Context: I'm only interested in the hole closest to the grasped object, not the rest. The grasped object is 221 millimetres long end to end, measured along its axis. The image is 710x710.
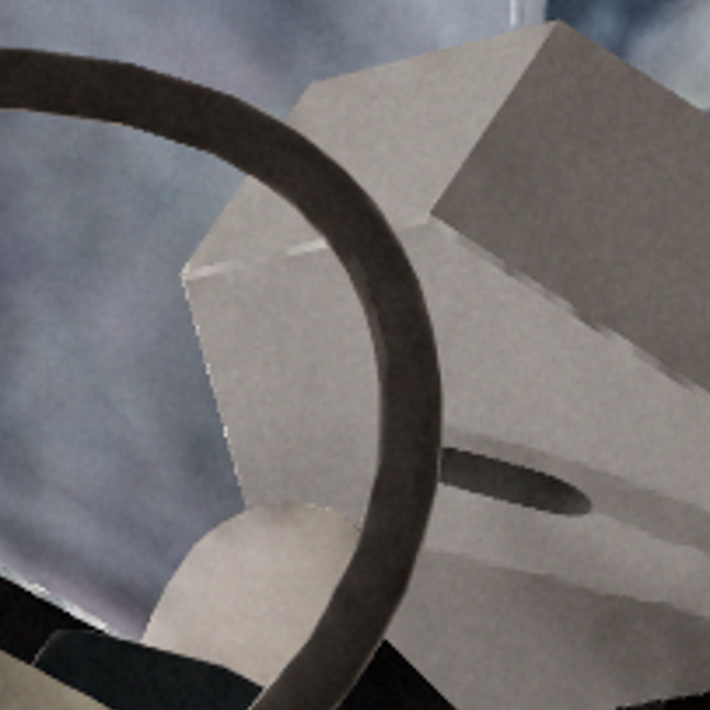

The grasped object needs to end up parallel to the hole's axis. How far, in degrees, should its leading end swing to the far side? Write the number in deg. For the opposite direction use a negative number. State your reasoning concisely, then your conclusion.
Leading end at (318, 509)
10 mm back along its center line: (276, 592)
If it were straight, that would be at (269, 583)
The difference has a component of 3.8 px to the far side
At about 5.68 px/mm, that's 3.8 / 5.68 = 0.7 mm
Its back end leans asin(0.7 / 10) = 4° that way, so its leading end points to the near side
=> 4
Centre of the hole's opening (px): (491, 477)
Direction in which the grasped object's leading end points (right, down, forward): [0.40, -0.79, 0.45]
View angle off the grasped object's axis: 61 degrees
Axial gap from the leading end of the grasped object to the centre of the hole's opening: 12.4 mm
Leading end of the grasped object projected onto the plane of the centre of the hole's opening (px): (379, 417)
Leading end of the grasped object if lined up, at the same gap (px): (431, 569)
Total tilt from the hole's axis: 7 degrees
